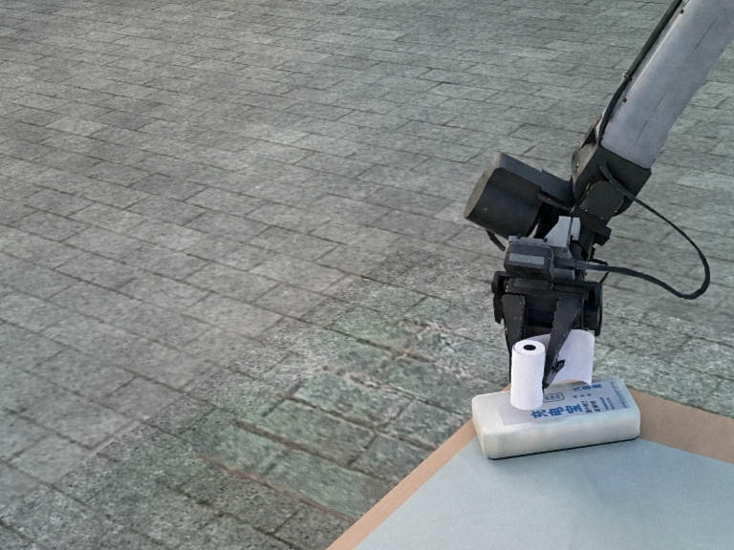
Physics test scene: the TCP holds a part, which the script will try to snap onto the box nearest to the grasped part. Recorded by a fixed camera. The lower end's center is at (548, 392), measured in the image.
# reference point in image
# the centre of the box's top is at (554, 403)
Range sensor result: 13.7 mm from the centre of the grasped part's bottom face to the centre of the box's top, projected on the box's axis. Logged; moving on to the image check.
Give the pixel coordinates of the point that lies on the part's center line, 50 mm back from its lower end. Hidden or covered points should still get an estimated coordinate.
(550, 345)
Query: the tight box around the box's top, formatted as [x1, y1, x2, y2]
[471, 374, 641, 435]
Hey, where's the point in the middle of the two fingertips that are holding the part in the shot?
(527, 383)
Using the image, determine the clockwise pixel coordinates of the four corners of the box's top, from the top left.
(471, 395), (619, 374), (641, 412), (485, 435)
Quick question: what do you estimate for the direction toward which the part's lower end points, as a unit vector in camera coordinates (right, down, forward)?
[0.03, 0.90, 0.44]
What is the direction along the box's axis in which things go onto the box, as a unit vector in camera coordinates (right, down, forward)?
[0.09, 0.88, 0.47]
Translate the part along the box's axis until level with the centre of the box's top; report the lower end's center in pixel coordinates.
(548, 405)
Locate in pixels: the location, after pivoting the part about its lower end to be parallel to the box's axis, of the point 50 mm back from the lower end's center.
(547, 346)
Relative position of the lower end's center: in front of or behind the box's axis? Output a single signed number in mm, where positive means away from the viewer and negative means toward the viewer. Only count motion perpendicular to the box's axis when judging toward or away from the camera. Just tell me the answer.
-2
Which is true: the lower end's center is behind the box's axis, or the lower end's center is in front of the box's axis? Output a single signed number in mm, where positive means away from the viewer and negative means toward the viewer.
-2
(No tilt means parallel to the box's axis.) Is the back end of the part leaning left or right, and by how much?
Right, 3°
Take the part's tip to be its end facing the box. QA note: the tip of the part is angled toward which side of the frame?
Left
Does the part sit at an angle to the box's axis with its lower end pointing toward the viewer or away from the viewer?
toward
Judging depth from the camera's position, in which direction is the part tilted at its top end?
Away from the camera's position
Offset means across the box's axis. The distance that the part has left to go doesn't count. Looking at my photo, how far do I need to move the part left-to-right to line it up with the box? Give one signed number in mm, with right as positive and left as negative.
+5 mm
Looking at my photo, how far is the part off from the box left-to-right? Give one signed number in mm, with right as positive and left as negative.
-5 mm
